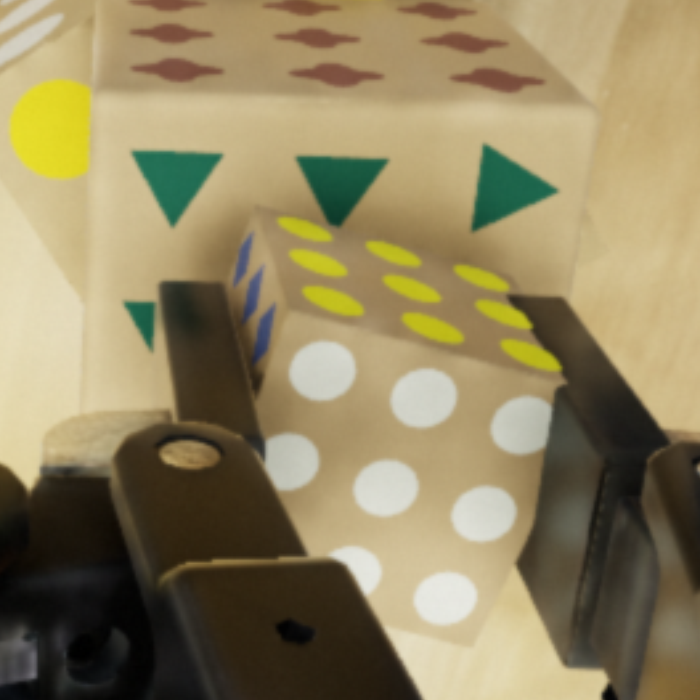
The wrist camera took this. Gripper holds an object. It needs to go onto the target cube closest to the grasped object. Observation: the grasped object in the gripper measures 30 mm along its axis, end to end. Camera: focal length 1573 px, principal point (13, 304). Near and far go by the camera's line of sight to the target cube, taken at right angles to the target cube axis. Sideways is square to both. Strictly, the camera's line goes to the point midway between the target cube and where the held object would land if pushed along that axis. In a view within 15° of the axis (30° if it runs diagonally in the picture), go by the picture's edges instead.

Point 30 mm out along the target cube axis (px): (364, 460)
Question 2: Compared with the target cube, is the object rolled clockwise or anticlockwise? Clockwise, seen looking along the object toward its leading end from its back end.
Clockwise
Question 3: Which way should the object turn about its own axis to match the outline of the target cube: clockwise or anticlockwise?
Anticlockwise
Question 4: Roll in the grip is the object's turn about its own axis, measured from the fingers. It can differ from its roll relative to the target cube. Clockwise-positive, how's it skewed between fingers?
+14°
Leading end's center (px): (336, 357)
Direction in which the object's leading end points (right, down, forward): [0.04, -0.38, 0.92]
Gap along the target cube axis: 1.9 mm
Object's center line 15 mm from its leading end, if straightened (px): (356, 418)
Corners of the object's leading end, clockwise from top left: (253, 201), (512, 273), (413, 501), (169, 437)
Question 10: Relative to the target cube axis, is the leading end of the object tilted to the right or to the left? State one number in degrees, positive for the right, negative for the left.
-1
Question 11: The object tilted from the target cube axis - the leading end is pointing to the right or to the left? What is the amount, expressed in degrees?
Left, 1°
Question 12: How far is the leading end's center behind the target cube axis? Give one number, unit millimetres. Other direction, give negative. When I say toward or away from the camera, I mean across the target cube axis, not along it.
2.5
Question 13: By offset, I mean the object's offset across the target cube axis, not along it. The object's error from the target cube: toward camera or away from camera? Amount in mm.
Away from camera, 2.5 mm.
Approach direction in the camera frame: [0.06, -0.39, 0.92]
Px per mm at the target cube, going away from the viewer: 8.1
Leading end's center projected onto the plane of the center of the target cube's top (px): (334, 350)
